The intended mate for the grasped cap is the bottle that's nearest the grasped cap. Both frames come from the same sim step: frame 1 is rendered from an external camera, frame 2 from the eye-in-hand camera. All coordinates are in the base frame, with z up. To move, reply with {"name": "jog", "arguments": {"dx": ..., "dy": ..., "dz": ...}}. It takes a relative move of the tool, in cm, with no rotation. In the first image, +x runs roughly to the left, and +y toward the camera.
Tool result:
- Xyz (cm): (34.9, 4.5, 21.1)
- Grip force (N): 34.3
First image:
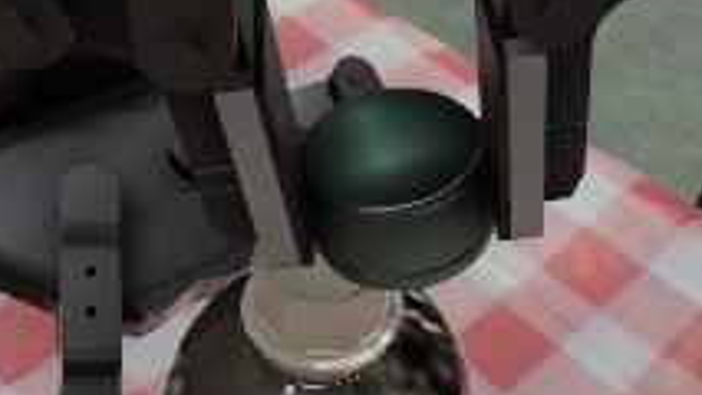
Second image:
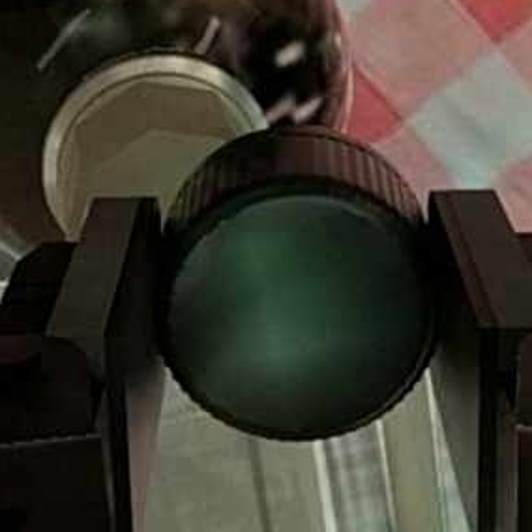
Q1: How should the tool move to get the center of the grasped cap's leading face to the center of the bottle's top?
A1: {"name": "jog", "arguments": {"dx": 1.3, "dy": -0.2, "dz": -0.8}}
